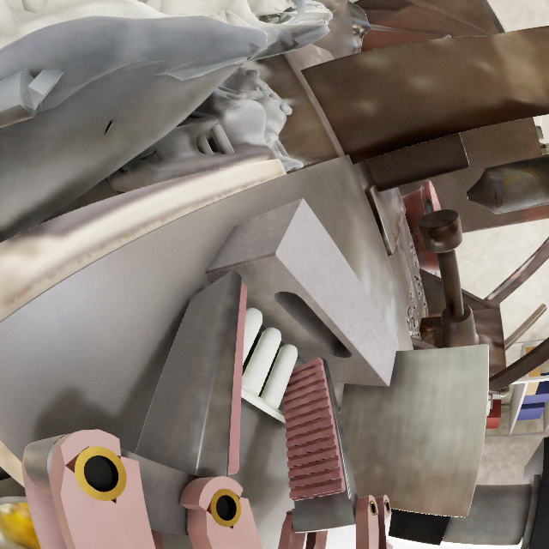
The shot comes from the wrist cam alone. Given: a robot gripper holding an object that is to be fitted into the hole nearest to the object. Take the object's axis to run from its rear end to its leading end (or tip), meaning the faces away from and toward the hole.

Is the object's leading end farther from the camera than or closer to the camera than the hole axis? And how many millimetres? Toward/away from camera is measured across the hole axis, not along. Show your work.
Leading end at (264, 322), hole at (317, 330)
Gap along the axis ≈ 2.4 mm
Pushed straight in, it lands at (267, 317)
Its miss has a component of 6.2 px farther from the camera
Scale that way ≈ 1.04 px/mm
Offset = 6.2 / 1.04 = 6.0 mm
Final answer: 6.0 mm farther

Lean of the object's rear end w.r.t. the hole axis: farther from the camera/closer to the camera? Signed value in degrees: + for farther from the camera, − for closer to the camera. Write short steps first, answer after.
If it were straight, the object would be seen about 67° from end-on
It's seen about 62° from end-on
Its rear end leans 67 - 62 = 5° closer to the camera, so its leading end points farther from the camera
Final answer: -5

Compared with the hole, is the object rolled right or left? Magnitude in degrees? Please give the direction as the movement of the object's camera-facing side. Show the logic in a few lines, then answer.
Across its leading end, its midline runs from (227, 284) to (294, 351)
Matched to the hole, that would run from (228, 284) to (294, 351)
So it's rolled about 0°
Final answer: 0 degrees

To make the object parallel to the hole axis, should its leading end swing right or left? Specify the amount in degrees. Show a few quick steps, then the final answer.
Leading end at (264, 322)
20 mm back along its center line: (245, 364)
If it were straight, that would be at (245, 365)
The difference has a component of 0.3 px right
At about 2.65 px/mm, that's 0.3 / 2.65 = 0.1 mm
Its rear end leans asin(0.1 / 20) = 0° that way
Final answer: 0 degrees

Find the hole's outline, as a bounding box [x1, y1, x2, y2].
[274, 291, 351, 357]

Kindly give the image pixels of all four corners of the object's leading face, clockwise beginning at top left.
(221, 286), (234, 282), (301, 351), (288, 351)

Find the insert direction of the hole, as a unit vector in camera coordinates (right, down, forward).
[0.36, -0.76, 0.54]

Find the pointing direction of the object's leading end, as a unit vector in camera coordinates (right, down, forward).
[0.34, -0.70, 0.62]

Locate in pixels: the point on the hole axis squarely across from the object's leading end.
(316, 335)
